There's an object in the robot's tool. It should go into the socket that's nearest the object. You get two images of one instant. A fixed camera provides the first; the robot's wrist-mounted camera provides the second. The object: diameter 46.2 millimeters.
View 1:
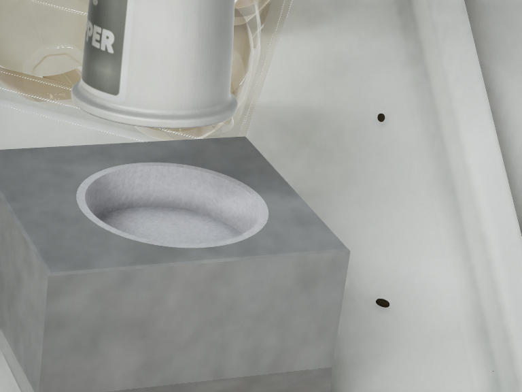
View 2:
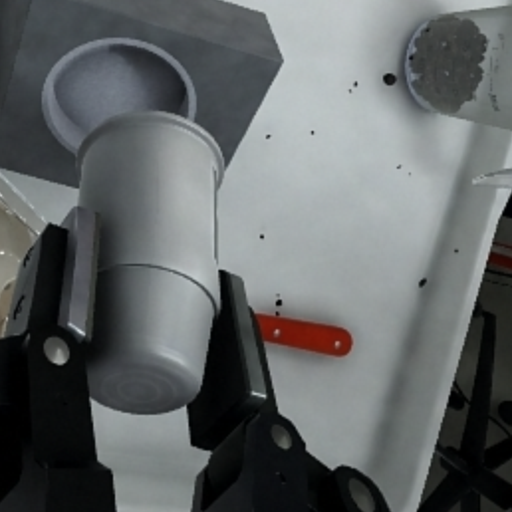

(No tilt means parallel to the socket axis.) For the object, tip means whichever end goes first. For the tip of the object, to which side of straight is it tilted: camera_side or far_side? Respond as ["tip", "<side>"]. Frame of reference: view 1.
["tip", "camera_side"]
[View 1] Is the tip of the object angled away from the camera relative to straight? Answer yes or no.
no
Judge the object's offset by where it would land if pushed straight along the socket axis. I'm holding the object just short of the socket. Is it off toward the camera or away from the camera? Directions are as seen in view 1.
It's off toward the camera.
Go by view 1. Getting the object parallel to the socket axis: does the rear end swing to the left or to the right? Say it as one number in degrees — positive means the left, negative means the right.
-1
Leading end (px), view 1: (154, 104)
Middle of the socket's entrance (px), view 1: (172, 203)
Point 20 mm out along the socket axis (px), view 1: (179, 139)
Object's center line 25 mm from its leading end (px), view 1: (161, 16)
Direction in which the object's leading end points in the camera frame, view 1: [-0.09, 0.94, 0.33]
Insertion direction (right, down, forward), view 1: [-0.12, 0.90, 0.42]
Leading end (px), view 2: (149, 164)
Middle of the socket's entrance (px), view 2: (118, 106)
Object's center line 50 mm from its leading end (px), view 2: (141, 306)
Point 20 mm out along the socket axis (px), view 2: (116, 139)
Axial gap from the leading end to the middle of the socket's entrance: 32.7 mm
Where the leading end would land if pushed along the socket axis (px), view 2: (148, 106)
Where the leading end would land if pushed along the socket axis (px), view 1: (143, 210)
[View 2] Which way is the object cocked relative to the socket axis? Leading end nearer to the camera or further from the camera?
Nearer
